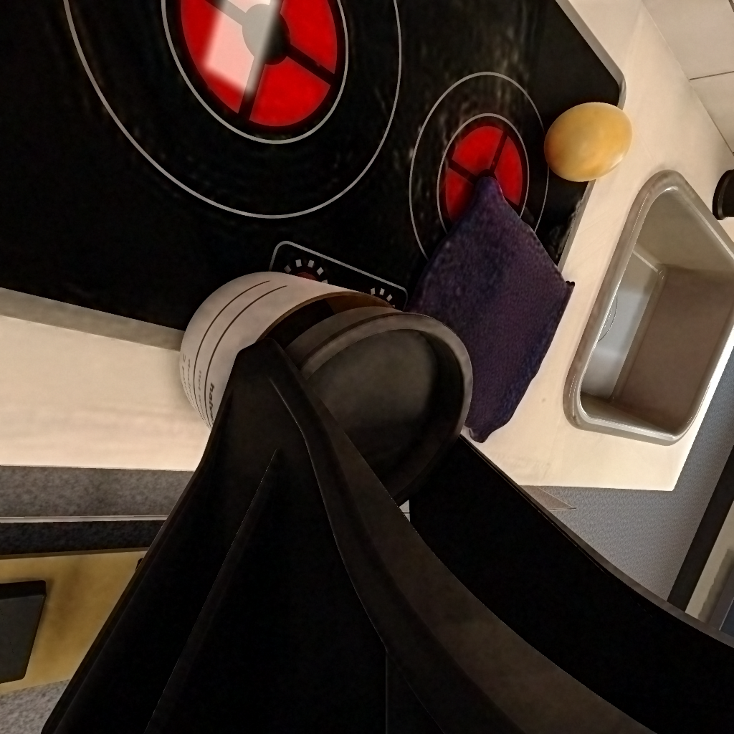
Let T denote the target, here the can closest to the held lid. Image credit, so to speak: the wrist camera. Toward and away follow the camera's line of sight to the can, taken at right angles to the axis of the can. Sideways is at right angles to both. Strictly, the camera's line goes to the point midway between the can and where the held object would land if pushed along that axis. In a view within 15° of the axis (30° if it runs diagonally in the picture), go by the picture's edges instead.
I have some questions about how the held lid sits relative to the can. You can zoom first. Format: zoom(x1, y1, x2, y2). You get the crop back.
zoom(80, 200, 520, 640)
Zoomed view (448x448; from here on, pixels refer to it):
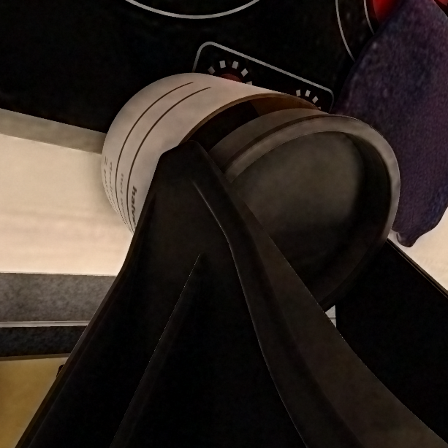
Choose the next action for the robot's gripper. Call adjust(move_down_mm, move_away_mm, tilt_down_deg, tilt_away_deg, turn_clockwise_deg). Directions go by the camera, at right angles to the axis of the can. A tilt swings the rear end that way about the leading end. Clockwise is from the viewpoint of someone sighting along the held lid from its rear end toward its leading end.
adjust(0.5, -0.2, -9, -5, 0)
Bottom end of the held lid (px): (276, 214)
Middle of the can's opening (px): (262, 207)
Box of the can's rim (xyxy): [154, 97, 346, 308]
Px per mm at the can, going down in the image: 3.6
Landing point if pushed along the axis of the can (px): (264, 206)
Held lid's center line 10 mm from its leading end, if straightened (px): (298, 227)
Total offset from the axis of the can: 0.6 mm
